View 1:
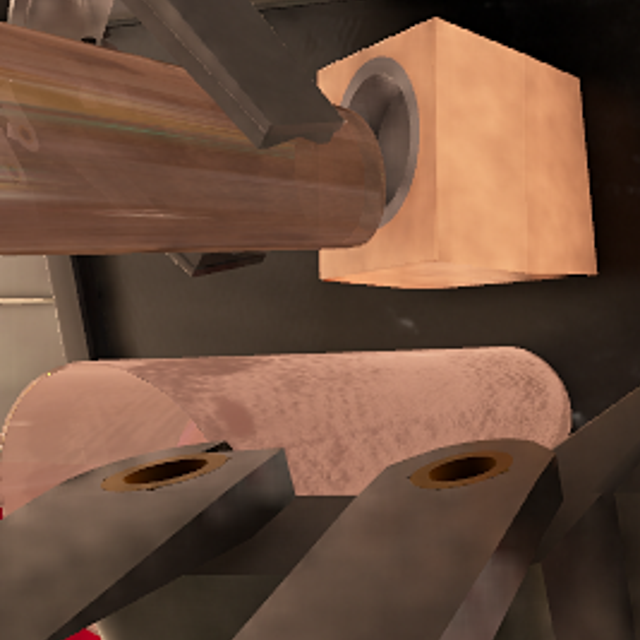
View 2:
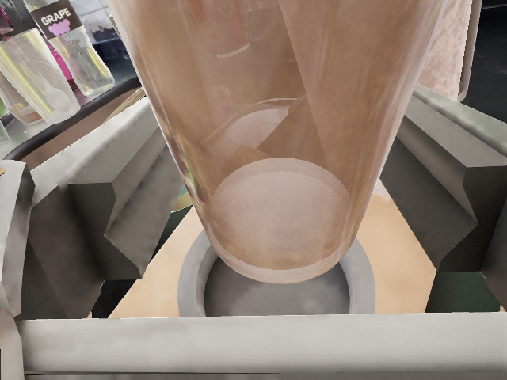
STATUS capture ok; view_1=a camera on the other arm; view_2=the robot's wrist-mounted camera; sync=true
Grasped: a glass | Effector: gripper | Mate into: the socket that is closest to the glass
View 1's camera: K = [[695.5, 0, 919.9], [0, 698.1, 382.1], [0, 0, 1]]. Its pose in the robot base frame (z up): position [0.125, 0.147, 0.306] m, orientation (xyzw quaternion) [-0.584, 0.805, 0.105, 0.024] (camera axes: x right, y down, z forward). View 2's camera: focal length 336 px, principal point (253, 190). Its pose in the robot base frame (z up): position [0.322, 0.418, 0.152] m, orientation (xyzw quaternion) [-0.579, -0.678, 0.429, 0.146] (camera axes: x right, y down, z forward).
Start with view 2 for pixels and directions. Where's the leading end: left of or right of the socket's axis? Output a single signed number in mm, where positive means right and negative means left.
+4.2
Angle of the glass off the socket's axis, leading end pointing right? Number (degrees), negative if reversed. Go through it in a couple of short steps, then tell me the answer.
Leading end at (280, 218)
50 mm back along its center line: (277, 92)
If it were straight, that would be at (272, 109)
The difference has a component of 6.6 px right
At about 4.27 px/mm, that's 6.6 / 4.27 = 1.5 mm
Its tail end leans asin(1.5 / 50) = 2° that way, so its leading end points left
So: -2
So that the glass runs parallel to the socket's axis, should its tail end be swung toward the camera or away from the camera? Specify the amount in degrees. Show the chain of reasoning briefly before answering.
Leading end at (280, 218)
50 mm back along its center line: (277, 92)
If it were straight, that would be at (272, 109)
The difference has a component of 17.5 px away from the camera
At about 2.84 px/mm, that's 17.5 / 2.84 = 6.2 mm
Its tail end leans asin(6.2 / 50) = 7° that way, so its leading end points toward the camera
So: toward, 7°
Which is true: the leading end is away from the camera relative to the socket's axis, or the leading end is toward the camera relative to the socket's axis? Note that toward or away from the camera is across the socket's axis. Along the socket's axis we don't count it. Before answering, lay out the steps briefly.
View 2: leading end at (280, 218), socket at (273, 279)
View 1: leading end at (350, 179), socket at (373, 144)
Let g be the gap along the axis, d the offset away from view 2's camera, and s the offset to the right in view 2
s ≈ 4.2 mm
In view 2 it looks 20.1 mm out along the axis: 0.35 g + 0.94 d - 0.05 s = 20.1
In view 1 it looks 5.4 mm out along the axis: 0.92 g - 0.29 d + 0.26 s = 5.4
Solving: g = 10.3 mm, d = 17.8 mm
So: away
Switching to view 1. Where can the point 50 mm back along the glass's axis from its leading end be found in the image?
(165, 158)
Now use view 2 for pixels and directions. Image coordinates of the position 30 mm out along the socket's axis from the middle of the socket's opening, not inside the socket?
(268, 240)
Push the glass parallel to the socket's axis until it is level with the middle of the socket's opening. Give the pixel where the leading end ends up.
(280, 232)
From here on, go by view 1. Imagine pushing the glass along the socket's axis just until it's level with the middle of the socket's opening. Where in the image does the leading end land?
(382, 186)
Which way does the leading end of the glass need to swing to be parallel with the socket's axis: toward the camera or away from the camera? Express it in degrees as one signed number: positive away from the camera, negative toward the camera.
-4
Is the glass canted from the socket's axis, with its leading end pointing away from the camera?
yes
